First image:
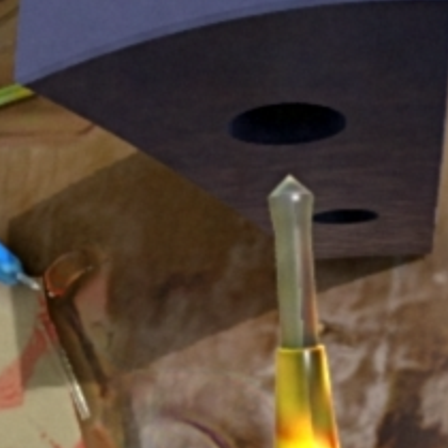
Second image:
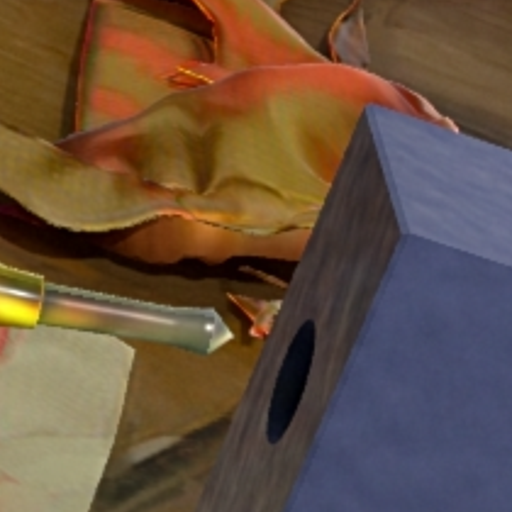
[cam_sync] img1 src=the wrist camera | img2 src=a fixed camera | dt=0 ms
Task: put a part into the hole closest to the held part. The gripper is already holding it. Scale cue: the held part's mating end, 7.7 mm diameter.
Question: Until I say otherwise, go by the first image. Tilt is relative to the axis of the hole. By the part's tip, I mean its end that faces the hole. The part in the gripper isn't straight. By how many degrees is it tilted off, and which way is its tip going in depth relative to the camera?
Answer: 9.2°, tip toward the camera

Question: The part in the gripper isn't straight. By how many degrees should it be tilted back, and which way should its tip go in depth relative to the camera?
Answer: 9.2°, tip away from the camera

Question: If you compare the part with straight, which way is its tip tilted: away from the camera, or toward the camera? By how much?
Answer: Toward the camera, 9.2 degrees

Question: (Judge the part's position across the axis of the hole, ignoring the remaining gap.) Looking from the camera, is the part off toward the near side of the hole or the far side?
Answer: Near side
